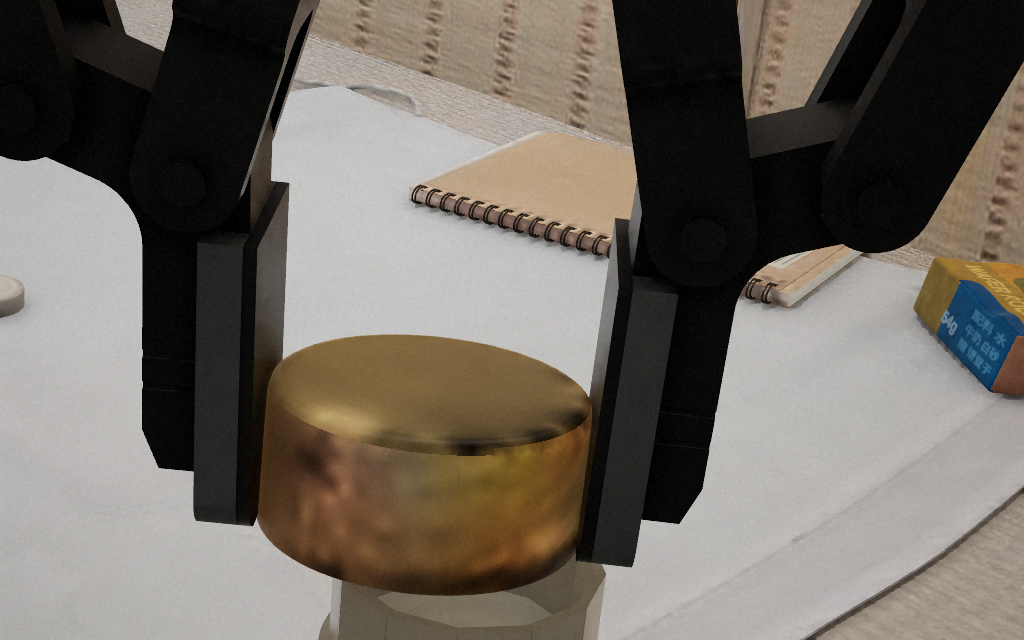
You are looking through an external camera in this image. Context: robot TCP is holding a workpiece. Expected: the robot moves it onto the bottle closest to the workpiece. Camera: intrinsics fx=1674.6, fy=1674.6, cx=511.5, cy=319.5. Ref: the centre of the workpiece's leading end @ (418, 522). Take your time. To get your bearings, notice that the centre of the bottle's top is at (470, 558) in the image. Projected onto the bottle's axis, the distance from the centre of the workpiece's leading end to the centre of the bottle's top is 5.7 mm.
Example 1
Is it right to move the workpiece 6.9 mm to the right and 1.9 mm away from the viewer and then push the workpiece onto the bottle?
No. Tilt the workpiece's top 5 deg toward the viewer, pivoting on its leading end. Then make that move, and push it straight on.
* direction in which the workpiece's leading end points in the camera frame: [-0.11, 0.95, 0.30]
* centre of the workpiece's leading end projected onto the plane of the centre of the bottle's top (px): (415, 561)
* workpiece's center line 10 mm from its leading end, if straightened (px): (424, 451)
